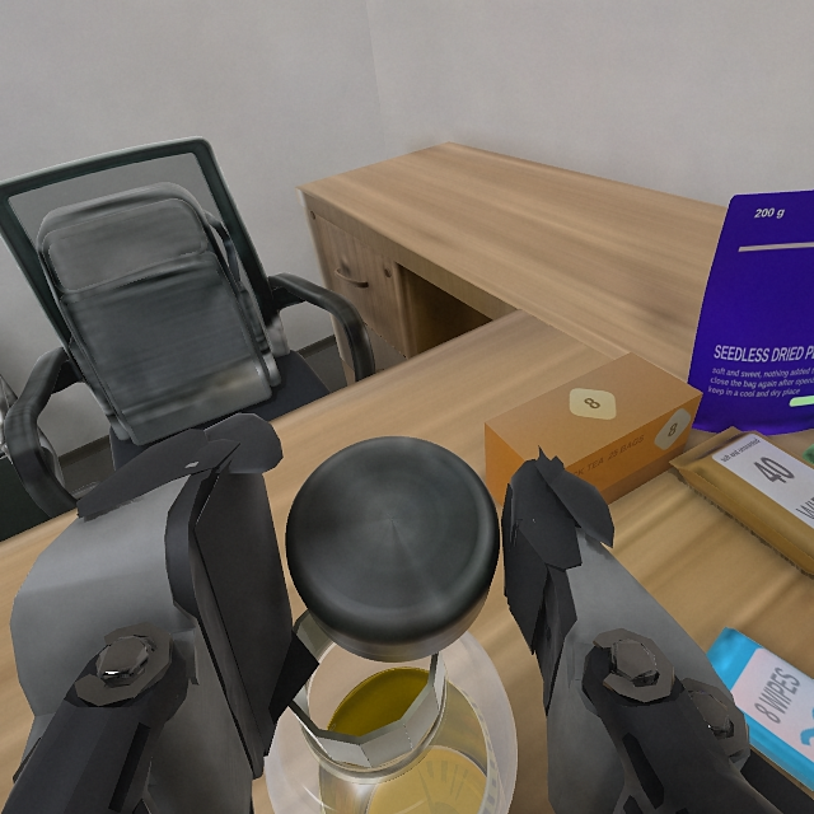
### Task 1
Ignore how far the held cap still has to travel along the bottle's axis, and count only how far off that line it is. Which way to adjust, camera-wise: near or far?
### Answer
Near.
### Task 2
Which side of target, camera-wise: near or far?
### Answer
Far.
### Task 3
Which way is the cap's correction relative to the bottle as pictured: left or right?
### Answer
Left
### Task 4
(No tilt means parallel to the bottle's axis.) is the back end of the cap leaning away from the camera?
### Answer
no
